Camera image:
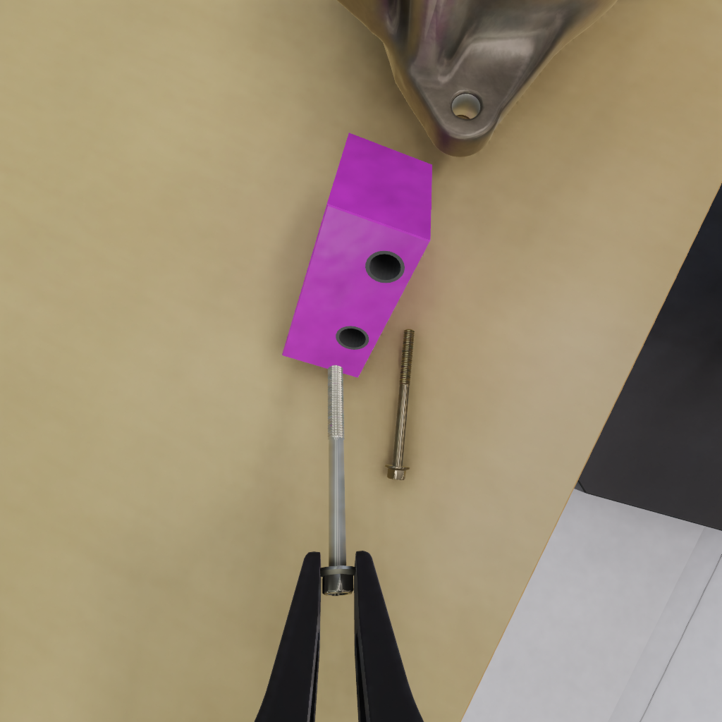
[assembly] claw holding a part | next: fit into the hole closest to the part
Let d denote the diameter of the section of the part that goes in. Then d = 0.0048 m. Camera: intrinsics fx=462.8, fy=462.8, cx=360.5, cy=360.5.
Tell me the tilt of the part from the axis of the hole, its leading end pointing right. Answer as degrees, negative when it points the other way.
-9.8
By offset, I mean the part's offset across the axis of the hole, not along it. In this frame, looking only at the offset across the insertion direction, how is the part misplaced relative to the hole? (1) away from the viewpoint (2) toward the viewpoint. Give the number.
2
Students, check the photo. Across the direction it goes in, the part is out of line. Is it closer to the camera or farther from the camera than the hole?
Closer
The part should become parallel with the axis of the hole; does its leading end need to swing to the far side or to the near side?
far side
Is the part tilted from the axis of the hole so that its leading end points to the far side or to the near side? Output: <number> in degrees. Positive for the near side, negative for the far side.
+6.5
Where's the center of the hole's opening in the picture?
(352, 338)
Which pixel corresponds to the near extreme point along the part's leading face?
(336, 363)
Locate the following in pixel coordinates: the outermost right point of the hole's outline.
(365, 340)
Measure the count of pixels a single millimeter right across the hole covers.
2.9
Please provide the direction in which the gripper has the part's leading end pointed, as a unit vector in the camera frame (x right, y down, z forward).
[-0.04, -0.83, 0.55]
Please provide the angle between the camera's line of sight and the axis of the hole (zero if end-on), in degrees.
46.2°
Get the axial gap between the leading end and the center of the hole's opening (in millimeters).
18 mm
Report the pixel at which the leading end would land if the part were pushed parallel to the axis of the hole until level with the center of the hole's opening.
(343, 328)
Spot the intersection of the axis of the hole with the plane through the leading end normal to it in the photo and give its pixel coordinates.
(345, 377)
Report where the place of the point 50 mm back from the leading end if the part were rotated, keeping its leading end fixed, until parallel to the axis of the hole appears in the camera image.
(304, 523)
